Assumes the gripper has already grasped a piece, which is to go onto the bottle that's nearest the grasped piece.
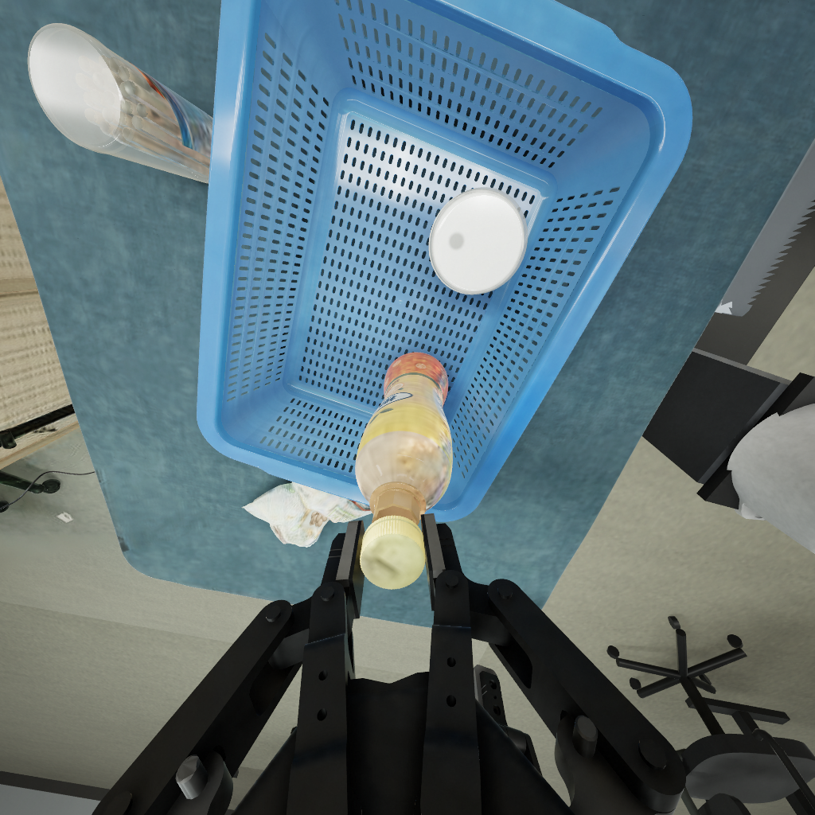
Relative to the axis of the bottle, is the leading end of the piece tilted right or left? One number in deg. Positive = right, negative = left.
-4
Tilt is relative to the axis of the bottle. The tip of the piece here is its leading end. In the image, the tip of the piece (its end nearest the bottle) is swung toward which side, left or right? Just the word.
left
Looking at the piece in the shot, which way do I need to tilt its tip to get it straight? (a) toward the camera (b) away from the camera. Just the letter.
a
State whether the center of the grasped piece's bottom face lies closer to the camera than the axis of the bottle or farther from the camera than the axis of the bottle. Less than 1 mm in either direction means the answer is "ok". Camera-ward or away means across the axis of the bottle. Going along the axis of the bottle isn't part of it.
farther
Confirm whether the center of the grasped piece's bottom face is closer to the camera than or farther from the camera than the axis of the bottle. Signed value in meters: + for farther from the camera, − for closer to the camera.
0.0018
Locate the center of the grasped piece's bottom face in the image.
(393, 543)
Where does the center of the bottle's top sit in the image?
(395, 522)
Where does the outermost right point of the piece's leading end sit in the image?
(423, 546)
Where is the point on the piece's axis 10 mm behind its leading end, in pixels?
(393, 556)
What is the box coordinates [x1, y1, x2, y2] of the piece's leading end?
[362, 515, 424, 570]
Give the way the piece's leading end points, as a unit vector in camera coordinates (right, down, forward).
[-0.04, -0.20, 0.98]
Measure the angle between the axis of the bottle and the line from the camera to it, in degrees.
45°
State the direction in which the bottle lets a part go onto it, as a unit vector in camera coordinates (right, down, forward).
[0.06, -0.43, 0.90]
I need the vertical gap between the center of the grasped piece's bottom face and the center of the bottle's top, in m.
0.0120 m
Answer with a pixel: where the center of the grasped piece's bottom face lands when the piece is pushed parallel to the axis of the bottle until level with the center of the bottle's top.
(395, 524)
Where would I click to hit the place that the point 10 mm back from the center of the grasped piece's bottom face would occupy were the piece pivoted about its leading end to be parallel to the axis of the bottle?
(391, 560)
